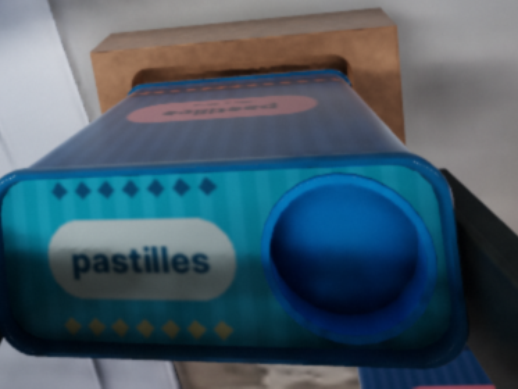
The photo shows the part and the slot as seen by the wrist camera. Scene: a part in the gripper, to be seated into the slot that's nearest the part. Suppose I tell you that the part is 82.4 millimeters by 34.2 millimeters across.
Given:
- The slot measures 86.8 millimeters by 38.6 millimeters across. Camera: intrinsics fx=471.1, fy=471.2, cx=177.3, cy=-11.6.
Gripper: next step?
Tilt the part's back end 12 degrees away from the camera, pivoting on its leading end. Then push it straight in.
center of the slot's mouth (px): (240, 107)
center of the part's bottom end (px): (237, 122)
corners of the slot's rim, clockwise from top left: (128, 69), (351, 52), (359, 148), (143, 155)
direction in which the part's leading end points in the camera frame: [0.19, 0.02, 0.98]
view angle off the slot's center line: 26 degrees
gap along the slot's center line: 14 mm
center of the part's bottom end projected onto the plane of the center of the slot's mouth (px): (240, 105)
